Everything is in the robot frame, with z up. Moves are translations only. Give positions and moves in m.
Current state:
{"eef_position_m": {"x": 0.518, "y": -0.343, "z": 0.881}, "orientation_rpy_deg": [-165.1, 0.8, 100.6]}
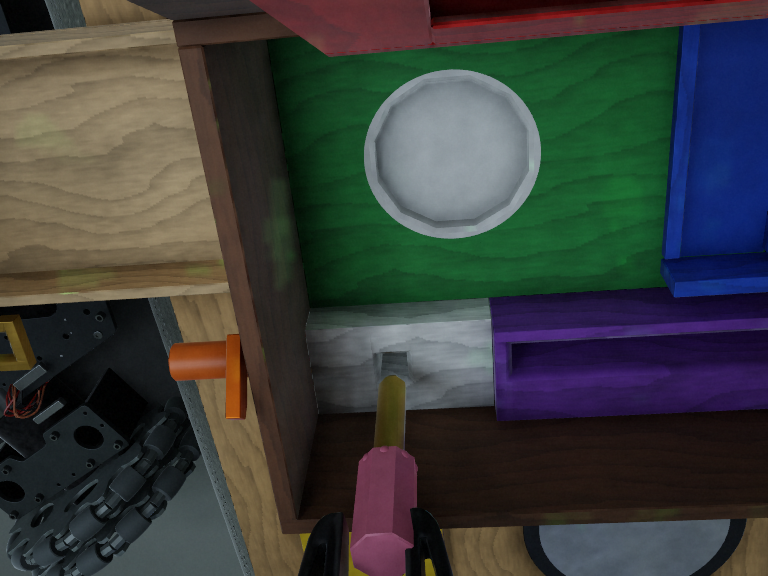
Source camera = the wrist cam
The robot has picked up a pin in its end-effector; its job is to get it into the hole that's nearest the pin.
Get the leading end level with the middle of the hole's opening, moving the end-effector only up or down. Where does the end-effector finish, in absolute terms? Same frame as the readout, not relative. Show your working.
Now at {"x": 0.518, "y": -0.343, "z": 0.881}
Move by {"x": 0.000, "y": 0.000, "z": -0.008}
x: 0.518 + 0.000 = 0.518
y: -0.343 + 0.000 = -0.343
z: 0.881 - 0.008 = 0.873
Answer: {"x": 0.518, "y": -0.343, "z": 0.873}
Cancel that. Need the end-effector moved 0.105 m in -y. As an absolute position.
{"x": 0.518, "y": -0.448, "z": 0.881}
